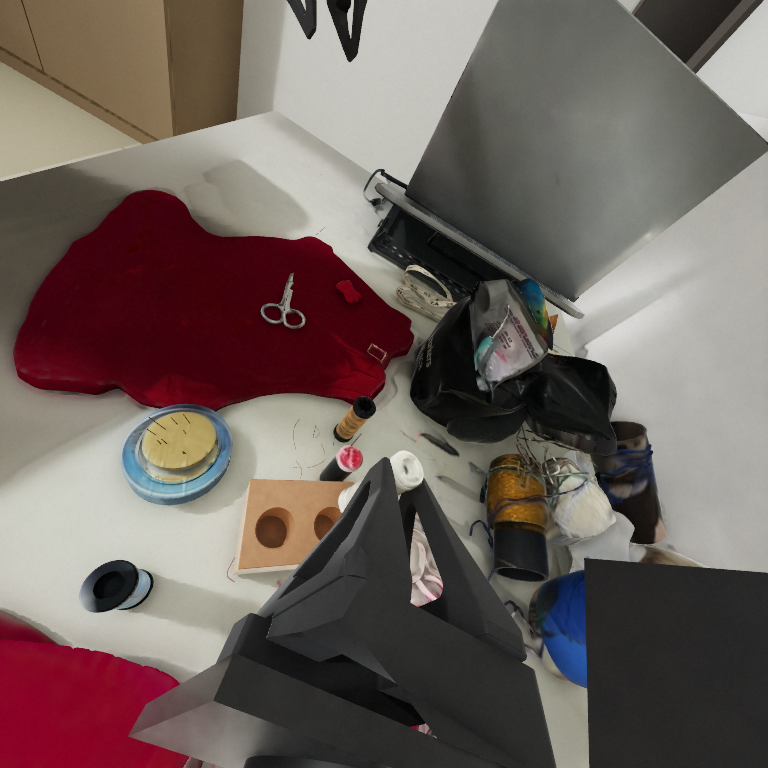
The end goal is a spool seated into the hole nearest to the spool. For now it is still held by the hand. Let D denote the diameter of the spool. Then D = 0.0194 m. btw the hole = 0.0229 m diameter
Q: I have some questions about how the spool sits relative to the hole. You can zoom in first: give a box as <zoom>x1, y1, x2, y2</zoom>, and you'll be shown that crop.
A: <zoom>230, 410, 410, 590</zoom>
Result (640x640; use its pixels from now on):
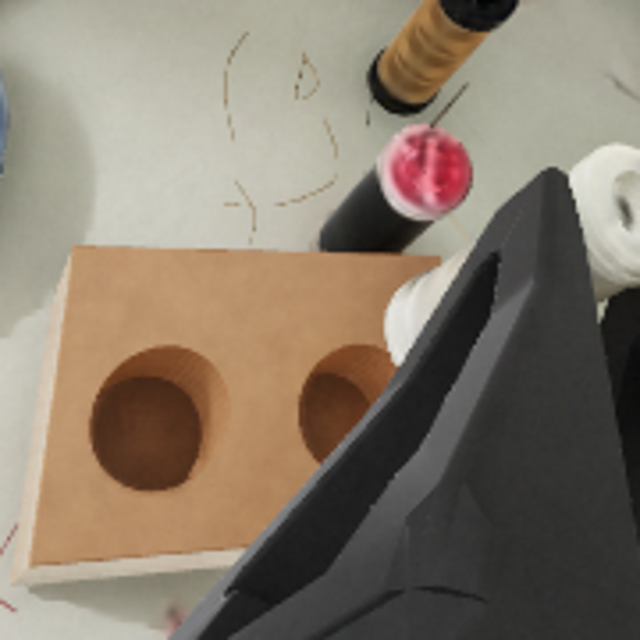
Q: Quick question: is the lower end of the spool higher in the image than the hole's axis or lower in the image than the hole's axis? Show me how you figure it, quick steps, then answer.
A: Leading end at [432, 334], hole at [359, 409]
Gap along the axis ≈ 25.2 mm
Pushed straight in, it lands at [385, 366]
Its miss has a component of 45.5 px up in the image
Scale that way ≈ 5.73 px/mm
Offset = 45.5 / 5.73 = 7.9 mm
Final answer: higher
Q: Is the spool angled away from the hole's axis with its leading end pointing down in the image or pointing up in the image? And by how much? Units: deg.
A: down, 6°
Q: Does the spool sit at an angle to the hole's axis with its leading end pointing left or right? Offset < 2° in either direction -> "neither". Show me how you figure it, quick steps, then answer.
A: Leading end at [432, 334]
50 mm back along its center line: [609, 223]
If it were straight, that would be at [559, 249]
The difference has a component of 55.0 px right
At about 6.31 px/mm, that's 55.0 / 6.31 = 8.7 mm
Its back end leans asin(8.7 / 50) = 10° that way, so its leading end points left
Final answer: left
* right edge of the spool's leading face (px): [479, 344]
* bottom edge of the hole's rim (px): [352, 478]
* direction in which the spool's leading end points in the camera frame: [-0.58, 0.56, 0.59]
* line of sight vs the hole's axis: 19°
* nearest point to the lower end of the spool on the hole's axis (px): [405, 381]
